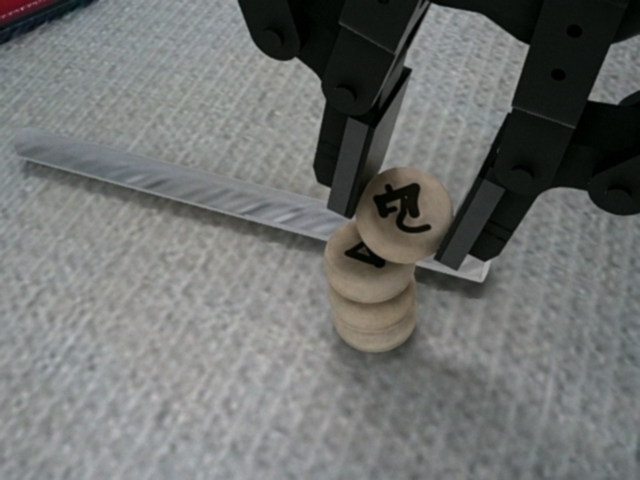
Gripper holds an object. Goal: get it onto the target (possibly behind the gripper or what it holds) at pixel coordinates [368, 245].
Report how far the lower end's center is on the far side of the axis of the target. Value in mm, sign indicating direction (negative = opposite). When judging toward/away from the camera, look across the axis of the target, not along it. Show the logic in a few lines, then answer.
Lower end at (400, 224), target at (368, 245)
Gap along the axis ≈ 5.5 mm
Pushed straight on, it lands at (401, 238)
Its miss has a component of 4.9 px to the far side
Scale that way ≈ 2.64 px/mm
Offset = 4.9 / 2.64 = 1.9 mm
=> 1.9

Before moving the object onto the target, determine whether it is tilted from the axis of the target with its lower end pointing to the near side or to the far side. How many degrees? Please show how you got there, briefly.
Lower end at (400, 224)
10 mm back along its center line: (407, 207)
If it were straight, that would be at (400, 196)
The difference has a component of 9.0 px to the near side
At about 2.66 px/mm, that's 9.0 / 2.66 = 3.4 mm
Its upper end leans asin(3.4 / 10) = 20° that way, so its lower end points to the far side
=> 20° to the far side

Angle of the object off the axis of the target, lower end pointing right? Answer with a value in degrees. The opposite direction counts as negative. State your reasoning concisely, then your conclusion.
Lower end at (400, 224)
10 mm back along its center line: (407, 207)
If it were straight, that would be at (400, 196)
The difference has a component of 6.6 px right
At about 3.93 px/mm, that's 6.6 / 3.93 = 1.7 mm
Its upper end leans asin(1.7 / 10) = 10° that way, so its lower end points left
=> -10

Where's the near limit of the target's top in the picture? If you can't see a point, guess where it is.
(369, 277)

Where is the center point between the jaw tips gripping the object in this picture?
(410, 200)

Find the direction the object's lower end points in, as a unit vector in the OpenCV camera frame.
[-0.07, 0.42, 0.91]

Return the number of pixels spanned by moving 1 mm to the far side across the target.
2.7

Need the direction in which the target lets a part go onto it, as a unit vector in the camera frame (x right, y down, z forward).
[0.09, 0.70, 0.71]

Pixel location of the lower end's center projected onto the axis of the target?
(367, 230)
